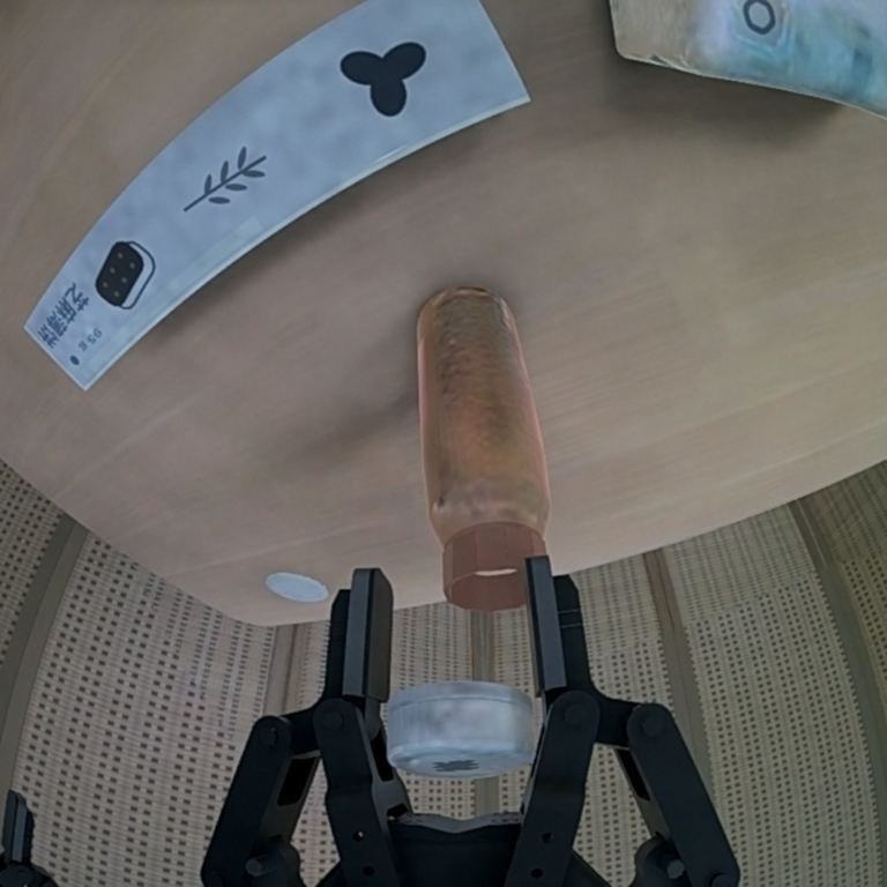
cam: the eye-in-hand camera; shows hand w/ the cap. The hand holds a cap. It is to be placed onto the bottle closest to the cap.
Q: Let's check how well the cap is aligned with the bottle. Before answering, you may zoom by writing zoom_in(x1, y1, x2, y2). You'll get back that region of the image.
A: zoom_in(270, 500, 620, 850)
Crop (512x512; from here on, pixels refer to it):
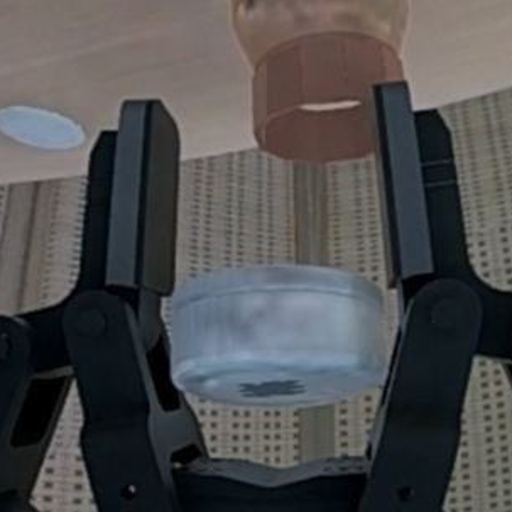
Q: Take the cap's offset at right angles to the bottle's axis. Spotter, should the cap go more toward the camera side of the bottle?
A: No
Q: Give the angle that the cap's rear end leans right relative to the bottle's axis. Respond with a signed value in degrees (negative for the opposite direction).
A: 1
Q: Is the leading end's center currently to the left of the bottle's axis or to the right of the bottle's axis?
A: Left
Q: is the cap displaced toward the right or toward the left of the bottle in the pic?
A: toward the left
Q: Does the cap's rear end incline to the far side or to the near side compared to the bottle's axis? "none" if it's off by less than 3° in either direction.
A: Near side
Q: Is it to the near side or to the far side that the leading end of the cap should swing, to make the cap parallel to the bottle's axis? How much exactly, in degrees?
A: 11° to the near side
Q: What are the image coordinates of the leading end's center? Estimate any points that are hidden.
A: [276, 305]
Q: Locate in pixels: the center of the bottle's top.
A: [332, 134]
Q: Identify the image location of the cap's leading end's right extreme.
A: [382, 298]
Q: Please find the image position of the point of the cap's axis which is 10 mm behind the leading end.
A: [277, 352]
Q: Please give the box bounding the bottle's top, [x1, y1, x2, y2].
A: [252, 98, 410, 164]
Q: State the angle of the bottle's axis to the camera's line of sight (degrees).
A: 66
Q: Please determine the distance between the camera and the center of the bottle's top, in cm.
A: 14.8 cm
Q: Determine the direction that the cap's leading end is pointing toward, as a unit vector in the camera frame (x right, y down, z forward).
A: [0.01, -0.58, 0.81]
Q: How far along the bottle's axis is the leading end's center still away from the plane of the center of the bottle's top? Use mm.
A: 38.1 mm
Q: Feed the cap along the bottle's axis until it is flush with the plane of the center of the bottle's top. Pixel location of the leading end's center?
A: [274, 132]
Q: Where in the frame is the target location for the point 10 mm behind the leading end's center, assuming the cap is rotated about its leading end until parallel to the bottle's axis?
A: [277, 354]
